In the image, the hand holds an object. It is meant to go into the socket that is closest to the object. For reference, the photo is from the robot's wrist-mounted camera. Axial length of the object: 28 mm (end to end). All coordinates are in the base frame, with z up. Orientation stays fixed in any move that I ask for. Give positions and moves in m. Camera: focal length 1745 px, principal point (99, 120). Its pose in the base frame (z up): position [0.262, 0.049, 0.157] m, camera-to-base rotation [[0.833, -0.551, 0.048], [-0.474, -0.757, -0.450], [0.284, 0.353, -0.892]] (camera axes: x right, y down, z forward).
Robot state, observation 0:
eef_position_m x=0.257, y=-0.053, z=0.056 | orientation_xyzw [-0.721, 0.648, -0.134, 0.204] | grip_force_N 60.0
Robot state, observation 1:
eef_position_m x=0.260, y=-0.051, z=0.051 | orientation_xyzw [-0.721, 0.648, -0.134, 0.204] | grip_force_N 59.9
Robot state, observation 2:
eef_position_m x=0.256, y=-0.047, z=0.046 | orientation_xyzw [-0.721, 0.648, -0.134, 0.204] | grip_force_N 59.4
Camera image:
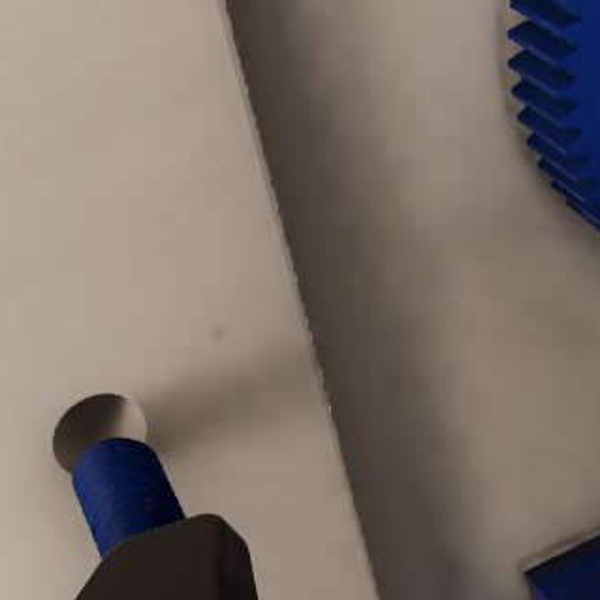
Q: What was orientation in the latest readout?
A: [-0.721, 0.648, -0.134, 0.204]

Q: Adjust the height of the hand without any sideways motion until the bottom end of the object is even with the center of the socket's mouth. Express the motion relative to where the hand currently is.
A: x=0.000, y=0.000, z=-0.005

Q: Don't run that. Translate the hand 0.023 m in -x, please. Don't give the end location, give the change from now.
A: x=-0.023, y=0.000, z=0.000
